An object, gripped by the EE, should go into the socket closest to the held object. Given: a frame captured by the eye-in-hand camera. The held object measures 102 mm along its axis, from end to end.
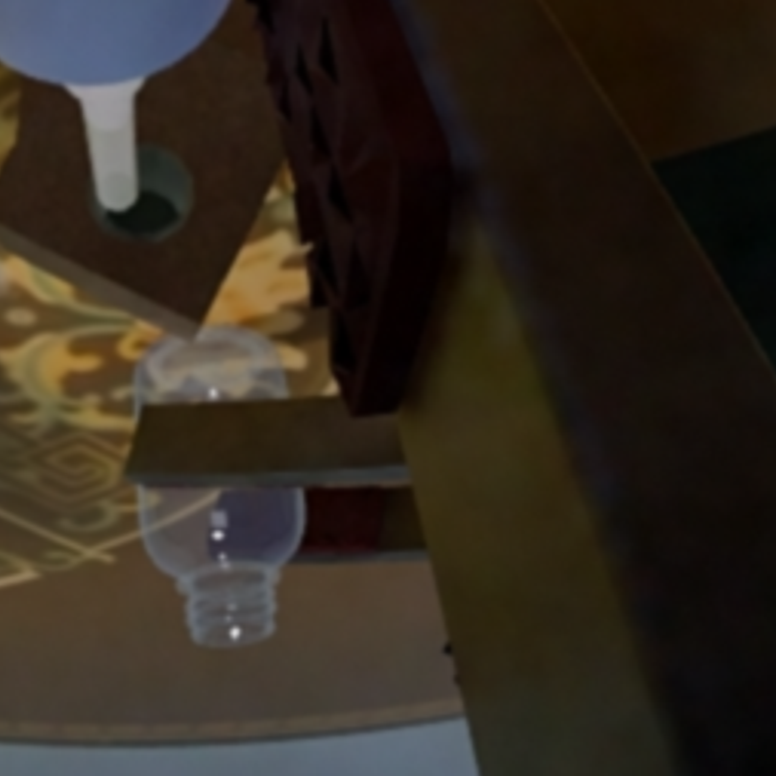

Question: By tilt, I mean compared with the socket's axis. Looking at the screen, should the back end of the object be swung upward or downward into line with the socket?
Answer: downward
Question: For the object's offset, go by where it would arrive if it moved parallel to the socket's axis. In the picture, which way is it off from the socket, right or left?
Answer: left
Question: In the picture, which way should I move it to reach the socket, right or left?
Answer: right
